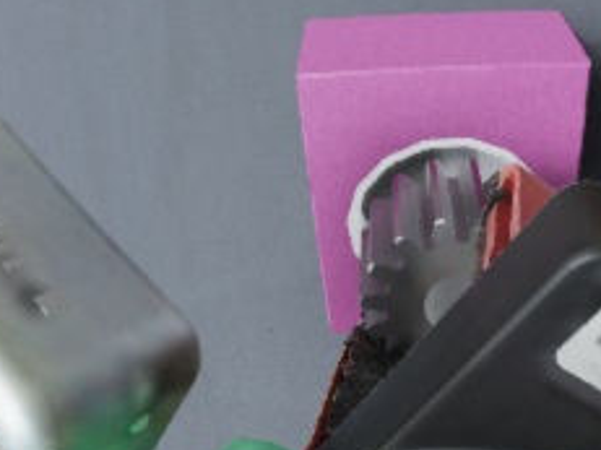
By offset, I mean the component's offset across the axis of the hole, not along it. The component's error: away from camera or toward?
Toward the camera.

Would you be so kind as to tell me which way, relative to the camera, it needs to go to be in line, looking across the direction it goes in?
Away from the camera

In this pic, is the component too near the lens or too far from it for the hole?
Too near

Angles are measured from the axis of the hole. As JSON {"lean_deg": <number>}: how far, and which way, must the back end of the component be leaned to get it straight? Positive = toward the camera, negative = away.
{"lean_deg": -4}

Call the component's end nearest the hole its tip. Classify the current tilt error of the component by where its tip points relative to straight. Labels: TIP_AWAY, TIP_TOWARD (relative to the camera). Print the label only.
TIP_AWAY
